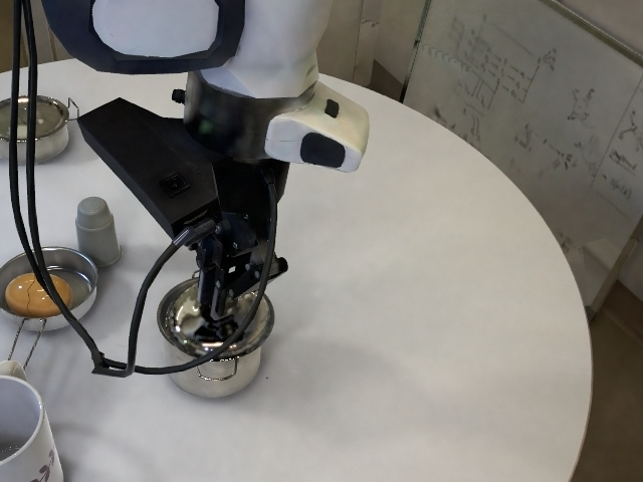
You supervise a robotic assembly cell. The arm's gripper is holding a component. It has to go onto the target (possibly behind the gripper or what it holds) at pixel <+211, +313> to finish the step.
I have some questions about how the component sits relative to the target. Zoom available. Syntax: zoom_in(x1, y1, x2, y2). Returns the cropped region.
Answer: zoom_in(130, 230, 370, 470)
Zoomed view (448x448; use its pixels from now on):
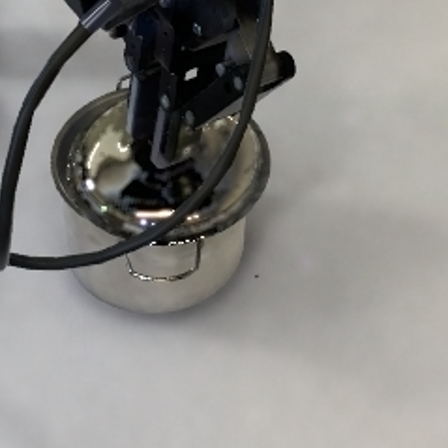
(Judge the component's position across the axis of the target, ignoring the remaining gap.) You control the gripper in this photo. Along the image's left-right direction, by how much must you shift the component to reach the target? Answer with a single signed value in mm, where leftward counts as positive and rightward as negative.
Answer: +7.5 mm
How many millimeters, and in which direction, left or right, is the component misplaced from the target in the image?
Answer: 7.5 mm, right
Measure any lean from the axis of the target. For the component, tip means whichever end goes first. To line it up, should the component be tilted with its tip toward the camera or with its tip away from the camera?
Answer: Tilt it 2° with its tip toward the camera.
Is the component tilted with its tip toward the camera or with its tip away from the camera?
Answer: It's tilted 2° with its tip away from the camera.
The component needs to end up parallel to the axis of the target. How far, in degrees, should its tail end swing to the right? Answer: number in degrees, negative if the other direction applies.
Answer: 2
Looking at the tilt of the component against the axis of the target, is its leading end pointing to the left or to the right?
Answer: Right
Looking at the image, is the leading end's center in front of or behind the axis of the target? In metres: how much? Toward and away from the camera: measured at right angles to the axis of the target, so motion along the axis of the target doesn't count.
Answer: In front, 0.0093 m
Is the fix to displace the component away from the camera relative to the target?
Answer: Yes
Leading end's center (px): [169, 163]
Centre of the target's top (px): [153, 155]
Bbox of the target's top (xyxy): [50, 84, 254, 235]
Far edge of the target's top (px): [152, 83]
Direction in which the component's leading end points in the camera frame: [-0.04, 0.71, 0.70]
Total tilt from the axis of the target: 3 degrees
